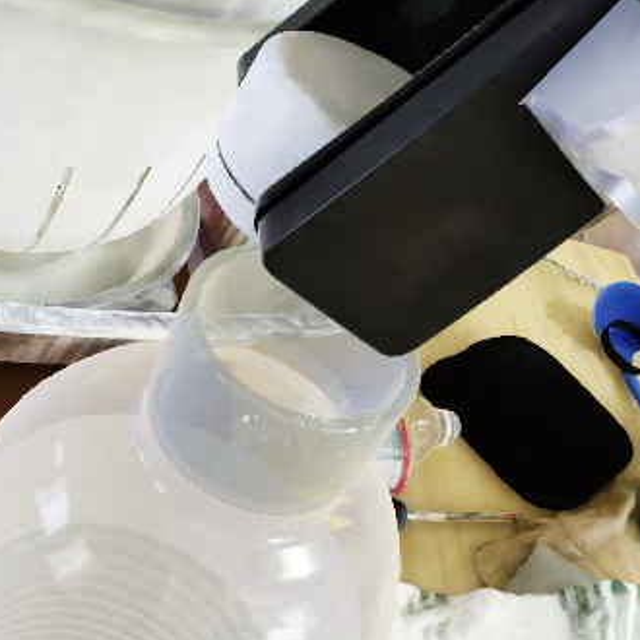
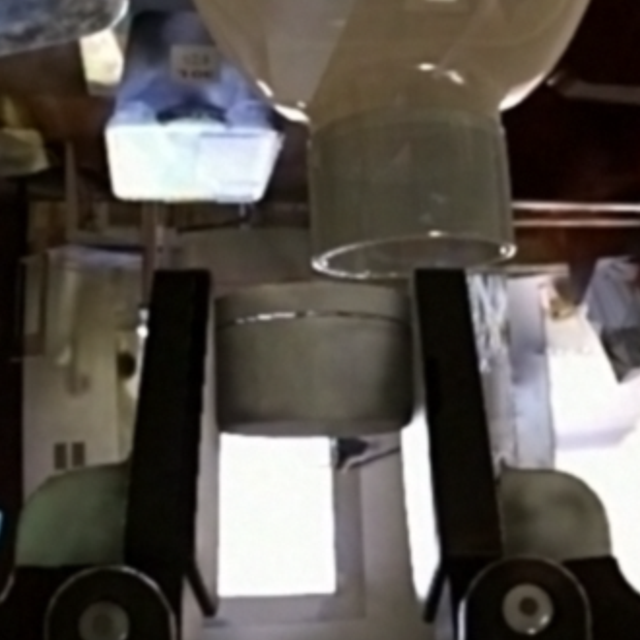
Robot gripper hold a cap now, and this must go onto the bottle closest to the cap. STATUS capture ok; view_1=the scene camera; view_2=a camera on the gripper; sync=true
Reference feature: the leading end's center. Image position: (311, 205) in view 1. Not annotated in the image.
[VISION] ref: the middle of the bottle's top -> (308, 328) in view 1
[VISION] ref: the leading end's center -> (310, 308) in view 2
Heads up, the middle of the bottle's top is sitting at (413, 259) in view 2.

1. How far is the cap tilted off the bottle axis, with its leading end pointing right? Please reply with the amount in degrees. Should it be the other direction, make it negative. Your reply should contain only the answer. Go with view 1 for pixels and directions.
-4
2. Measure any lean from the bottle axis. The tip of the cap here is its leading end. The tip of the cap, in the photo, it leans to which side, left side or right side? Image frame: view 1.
left
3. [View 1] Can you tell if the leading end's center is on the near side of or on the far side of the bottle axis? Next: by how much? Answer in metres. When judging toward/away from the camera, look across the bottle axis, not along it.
0.0122 m to the far side
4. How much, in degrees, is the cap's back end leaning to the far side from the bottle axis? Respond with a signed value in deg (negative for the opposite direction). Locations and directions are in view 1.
3
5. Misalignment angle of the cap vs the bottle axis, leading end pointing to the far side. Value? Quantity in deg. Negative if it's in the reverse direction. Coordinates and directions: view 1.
-3
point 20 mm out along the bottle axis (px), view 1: (390, 176)
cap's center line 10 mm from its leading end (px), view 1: (354, 134)
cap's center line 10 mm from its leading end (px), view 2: (312, 387)
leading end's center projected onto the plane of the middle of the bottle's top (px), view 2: (308, 262)
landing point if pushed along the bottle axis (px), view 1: (292, 244)
